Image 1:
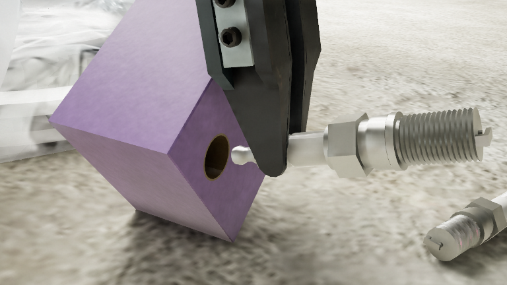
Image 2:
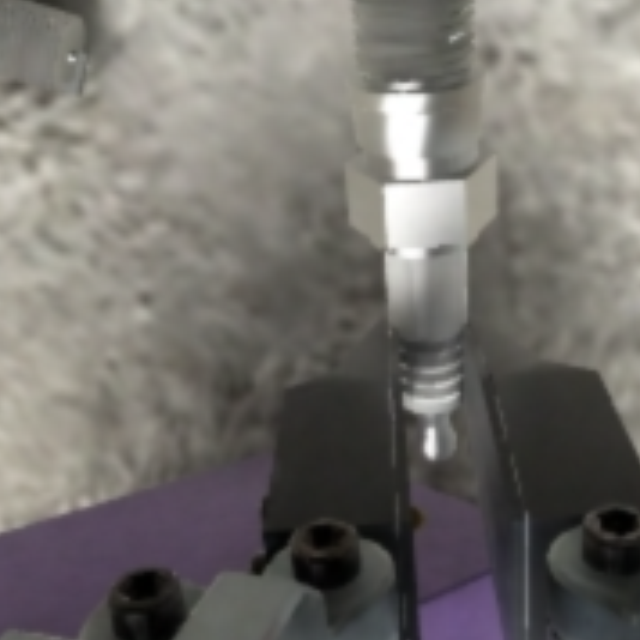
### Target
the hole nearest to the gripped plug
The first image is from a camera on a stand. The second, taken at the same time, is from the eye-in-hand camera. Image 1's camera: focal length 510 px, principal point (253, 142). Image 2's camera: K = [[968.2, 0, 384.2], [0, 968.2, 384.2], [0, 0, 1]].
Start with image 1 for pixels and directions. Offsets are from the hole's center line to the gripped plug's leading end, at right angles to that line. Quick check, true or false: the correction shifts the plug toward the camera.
False
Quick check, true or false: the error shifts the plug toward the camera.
True
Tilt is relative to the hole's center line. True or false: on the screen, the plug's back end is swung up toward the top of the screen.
True
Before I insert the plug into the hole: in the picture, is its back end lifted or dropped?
Lifted
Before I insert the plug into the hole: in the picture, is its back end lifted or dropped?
Lifted
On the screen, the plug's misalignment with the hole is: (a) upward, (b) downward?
(a) upward
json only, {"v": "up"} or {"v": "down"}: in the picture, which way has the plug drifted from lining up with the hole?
{"v": "up"}
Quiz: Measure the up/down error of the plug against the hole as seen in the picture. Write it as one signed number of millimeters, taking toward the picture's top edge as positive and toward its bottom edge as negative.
+2.2 mm
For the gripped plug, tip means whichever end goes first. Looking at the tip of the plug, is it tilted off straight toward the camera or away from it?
Away
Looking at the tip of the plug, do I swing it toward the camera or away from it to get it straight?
Toward
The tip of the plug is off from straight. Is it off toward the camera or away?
away
